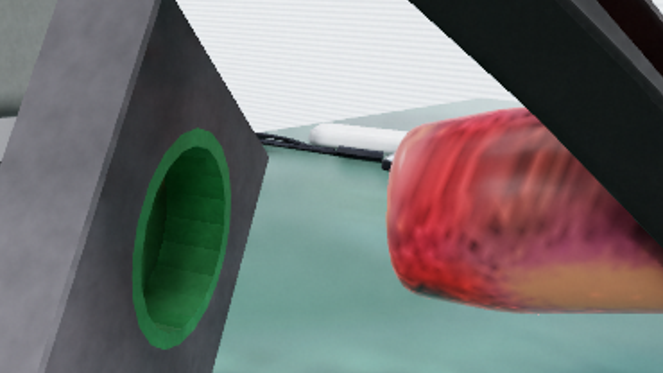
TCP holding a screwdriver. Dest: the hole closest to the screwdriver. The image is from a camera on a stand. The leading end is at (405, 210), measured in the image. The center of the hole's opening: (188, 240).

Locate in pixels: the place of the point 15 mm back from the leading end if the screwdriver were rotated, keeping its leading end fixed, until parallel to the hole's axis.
(507, 226)
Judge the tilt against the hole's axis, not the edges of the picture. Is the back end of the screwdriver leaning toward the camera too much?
Yes
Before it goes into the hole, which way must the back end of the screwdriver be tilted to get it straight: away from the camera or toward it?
The back end must be tilted 9.5° away from the camera.
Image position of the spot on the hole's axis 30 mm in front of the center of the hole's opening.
(367, 274)
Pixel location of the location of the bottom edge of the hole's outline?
(172, 332)
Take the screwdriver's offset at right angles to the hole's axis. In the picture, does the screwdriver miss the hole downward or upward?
It misses upward in the picture.
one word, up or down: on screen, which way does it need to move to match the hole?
down
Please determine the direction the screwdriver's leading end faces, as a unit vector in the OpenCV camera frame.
[-0.86, -0.03, 0.52]
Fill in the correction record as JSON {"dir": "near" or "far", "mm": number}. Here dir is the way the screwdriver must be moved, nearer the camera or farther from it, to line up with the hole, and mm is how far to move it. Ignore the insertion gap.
{"dir": "near", "mm": 6.8}
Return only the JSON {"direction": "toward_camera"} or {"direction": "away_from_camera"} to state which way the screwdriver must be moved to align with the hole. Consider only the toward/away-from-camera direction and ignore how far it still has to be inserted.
{"direction": "toward_camera"}
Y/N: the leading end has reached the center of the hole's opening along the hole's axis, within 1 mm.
no
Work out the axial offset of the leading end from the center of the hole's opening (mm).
33.1
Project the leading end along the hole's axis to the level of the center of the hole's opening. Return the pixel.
(213, 181)
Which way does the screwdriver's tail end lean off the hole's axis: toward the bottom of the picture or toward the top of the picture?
up
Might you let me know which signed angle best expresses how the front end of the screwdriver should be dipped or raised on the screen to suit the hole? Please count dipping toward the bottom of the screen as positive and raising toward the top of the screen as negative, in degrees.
-8.0°
